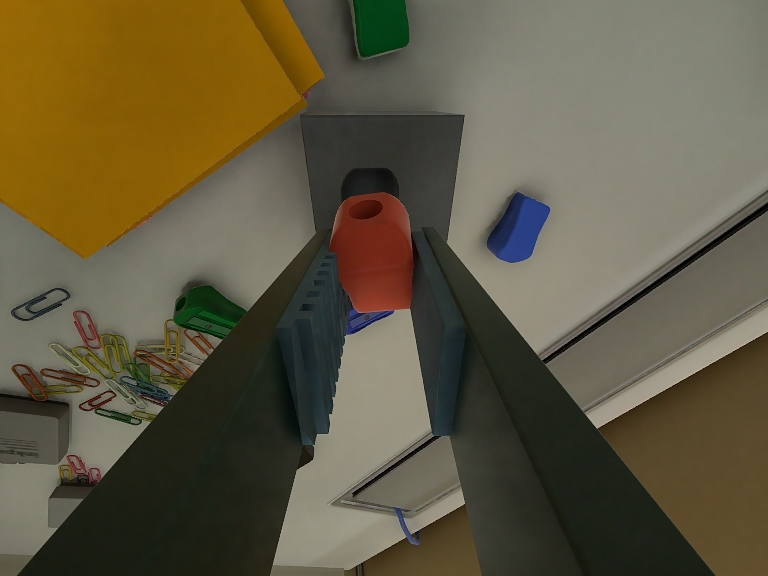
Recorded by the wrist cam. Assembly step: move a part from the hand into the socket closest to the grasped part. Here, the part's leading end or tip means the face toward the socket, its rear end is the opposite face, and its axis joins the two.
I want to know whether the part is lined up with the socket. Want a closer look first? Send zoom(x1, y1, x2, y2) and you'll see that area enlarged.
zoom(270, 60, 550, 340)
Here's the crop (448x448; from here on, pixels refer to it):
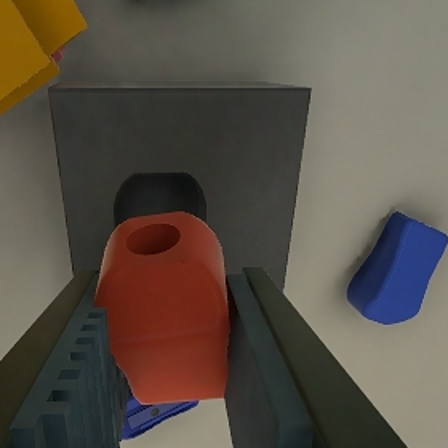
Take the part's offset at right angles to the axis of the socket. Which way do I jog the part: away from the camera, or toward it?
away
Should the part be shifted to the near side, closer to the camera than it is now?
No
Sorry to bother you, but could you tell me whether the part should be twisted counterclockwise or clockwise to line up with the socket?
Clockwise
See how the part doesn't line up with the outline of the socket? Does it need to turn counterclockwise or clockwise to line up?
clockwise
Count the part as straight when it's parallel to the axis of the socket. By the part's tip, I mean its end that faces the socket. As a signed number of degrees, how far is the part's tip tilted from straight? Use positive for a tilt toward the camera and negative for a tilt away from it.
+11°
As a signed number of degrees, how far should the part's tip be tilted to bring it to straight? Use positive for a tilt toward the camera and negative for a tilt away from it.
-11°
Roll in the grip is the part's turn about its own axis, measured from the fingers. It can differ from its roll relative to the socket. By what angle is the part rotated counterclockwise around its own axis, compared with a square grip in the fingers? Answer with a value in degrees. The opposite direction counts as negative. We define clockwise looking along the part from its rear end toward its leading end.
8
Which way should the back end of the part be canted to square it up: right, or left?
It should be canted right.
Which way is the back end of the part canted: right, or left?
It's canted left.
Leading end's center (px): (173, 301)
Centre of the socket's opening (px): (161, 252)
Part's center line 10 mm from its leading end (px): (172, 340)
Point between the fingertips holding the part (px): (172, 334)
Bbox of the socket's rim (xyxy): [114, 172, 206, 321]
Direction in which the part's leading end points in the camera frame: [0.01, -0.74, 0.68]
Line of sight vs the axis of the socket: 21°
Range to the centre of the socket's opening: 11.6 cm
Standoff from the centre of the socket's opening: 34.1 mm
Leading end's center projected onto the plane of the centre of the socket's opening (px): (153, 240)
